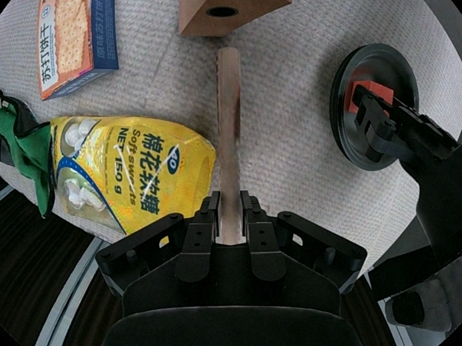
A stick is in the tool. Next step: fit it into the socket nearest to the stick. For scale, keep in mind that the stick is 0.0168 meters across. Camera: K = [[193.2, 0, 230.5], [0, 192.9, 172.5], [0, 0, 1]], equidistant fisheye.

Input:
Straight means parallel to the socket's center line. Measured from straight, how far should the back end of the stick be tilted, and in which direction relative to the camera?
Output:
5°, away from the camera

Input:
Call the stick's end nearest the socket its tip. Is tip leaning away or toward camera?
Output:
away

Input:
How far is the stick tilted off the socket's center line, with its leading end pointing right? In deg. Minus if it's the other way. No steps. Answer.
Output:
0

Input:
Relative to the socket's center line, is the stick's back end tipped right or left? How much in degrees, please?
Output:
0°

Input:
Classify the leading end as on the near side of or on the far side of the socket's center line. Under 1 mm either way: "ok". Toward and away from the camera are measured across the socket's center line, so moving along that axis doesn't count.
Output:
far side
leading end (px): (227, 49)
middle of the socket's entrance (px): (222, 12)
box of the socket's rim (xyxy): [209, 7, 235, 16]
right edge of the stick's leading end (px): (237, 49)
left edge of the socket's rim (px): (208, 12)
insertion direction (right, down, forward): [-0.01, -0.90, -0.44]
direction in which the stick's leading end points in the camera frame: [-0.01, -0.93, -0.36]
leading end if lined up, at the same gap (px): (222, 47)
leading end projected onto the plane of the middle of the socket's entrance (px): (227, 16)
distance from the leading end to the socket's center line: 9.0 mm
